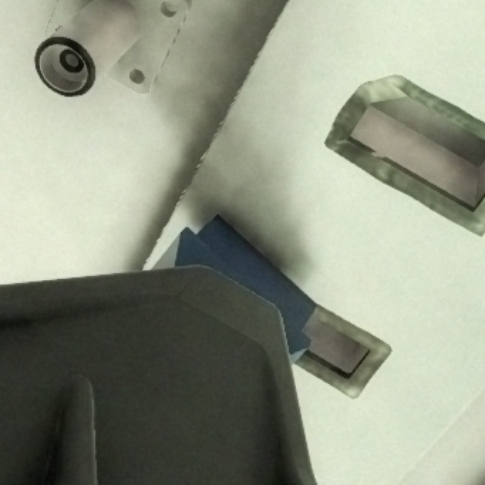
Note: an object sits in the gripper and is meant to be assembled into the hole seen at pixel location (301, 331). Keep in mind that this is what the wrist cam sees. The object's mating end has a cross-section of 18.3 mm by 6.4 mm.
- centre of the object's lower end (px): (254, 274)
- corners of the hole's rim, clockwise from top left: (254, 280), (372, 349), (348, 380), (233, 312)
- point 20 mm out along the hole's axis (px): (263, 443)
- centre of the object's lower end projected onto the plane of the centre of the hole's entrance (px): (260, 259)
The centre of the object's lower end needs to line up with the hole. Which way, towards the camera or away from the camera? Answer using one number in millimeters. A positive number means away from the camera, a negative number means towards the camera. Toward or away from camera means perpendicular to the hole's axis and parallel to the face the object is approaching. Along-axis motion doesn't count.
9.2
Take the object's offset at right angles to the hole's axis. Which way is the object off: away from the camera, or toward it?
toward
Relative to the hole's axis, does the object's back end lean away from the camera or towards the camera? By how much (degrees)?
13° towards
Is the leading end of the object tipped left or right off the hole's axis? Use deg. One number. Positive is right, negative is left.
7
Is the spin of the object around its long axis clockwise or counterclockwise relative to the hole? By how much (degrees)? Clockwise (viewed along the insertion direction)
7° clockwise
